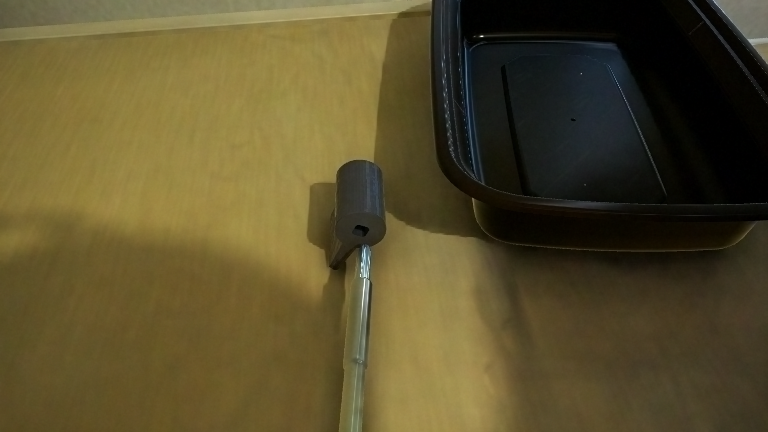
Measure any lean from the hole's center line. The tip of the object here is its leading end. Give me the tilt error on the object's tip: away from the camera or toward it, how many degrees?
Away from the camera, 5°
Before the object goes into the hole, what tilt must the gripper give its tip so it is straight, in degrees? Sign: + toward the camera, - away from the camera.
+5°
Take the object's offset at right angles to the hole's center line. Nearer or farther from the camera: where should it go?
nearer
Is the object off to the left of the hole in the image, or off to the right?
It's off to the right.
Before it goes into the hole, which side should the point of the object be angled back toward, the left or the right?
It should be angled back toward the left.
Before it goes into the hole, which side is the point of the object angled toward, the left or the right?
It's angled toward the right.
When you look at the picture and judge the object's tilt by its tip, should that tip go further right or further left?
The tip should go further left.
